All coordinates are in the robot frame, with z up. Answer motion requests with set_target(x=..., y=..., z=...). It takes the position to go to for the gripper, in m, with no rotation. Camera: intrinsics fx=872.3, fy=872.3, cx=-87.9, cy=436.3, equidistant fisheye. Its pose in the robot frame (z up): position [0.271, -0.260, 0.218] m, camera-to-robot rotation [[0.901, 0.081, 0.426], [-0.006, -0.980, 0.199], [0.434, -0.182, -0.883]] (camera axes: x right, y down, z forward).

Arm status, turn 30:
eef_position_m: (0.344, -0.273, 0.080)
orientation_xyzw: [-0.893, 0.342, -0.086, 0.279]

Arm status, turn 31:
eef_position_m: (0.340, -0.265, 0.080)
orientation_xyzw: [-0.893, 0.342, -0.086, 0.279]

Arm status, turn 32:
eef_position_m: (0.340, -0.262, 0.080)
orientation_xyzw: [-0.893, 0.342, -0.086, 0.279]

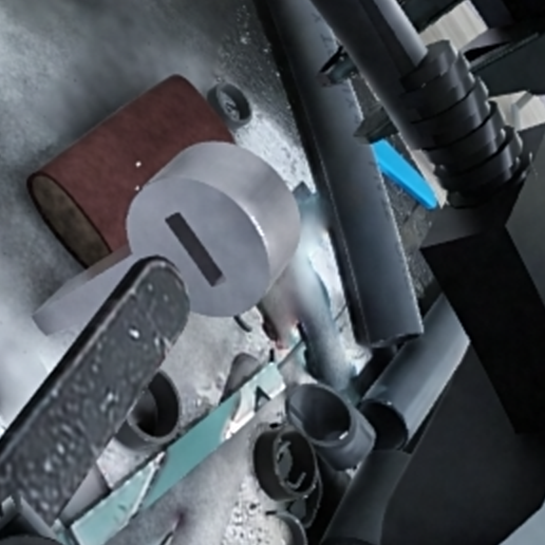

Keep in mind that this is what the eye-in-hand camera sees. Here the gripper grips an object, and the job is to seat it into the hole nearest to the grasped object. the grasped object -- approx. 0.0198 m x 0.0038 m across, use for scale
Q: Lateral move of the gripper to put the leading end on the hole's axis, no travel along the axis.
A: set_target(x=0.341, y=-0.263, z=0.076)
